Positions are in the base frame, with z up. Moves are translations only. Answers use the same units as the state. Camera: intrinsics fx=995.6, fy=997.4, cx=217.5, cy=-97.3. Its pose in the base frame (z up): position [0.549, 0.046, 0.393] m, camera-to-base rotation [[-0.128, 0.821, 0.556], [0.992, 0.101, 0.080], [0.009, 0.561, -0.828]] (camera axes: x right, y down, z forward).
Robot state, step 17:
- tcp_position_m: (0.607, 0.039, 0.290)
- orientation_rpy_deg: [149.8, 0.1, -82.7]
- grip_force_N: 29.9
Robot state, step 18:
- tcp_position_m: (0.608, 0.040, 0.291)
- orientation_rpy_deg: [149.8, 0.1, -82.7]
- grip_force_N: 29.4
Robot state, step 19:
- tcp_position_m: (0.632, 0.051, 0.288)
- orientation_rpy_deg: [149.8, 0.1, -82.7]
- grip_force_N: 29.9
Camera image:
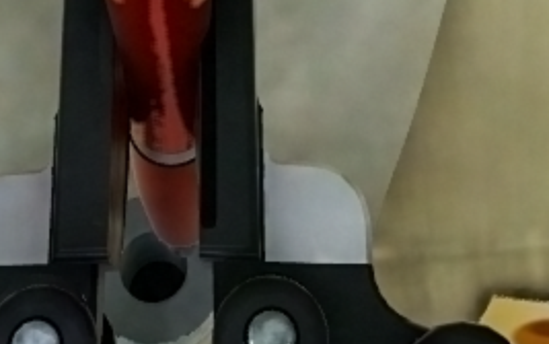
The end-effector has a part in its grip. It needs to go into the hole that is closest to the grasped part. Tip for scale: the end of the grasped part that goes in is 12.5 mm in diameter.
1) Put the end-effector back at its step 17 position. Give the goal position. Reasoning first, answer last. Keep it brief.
Now at (0.632, 0.051, 0.288)
Move by (-0.025, -0.012, 0.002)
x: 0.632 - 0.025 = 0.607
y: 0.051 - 0.012 = 0.039
z: 0.288 + 0.002 = 0.290
Answer: (0.607, 0.039, 0.290)

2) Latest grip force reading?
29.9 N

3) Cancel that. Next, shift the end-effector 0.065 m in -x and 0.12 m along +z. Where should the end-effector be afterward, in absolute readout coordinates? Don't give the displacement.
(0.567, 0.051, 0.408)

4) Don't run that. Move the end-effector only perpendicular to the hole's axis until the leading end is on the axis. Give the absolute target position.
(0.633, 0.045, 0.289)
